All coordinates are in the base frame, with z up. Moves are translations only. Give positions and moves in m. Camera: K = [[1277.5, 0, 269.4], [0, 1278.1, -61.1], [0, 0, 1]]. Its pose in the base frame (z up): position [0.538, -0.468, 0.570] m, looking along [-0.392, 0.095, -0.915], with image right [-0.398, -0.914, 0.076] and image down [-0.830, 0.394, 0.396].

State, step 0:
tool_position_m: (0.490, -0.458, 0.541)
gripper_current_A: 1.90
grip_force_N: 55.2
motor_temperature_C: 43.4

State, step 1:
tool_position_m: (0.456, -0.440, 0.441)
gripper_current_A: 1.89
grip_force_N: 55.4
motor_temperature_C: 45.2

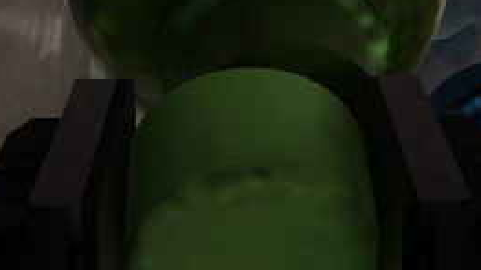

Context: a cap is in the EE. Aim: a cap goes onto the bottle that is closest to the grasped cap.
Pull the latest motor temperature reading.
45.2 C
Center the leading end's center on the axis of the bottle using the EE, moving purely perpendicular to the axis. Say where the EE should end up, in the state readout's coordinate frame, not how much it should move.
(0.454, -0.445, 0.441)
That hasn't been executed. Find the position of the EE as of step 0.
(0.490, -0.458, 0.541)
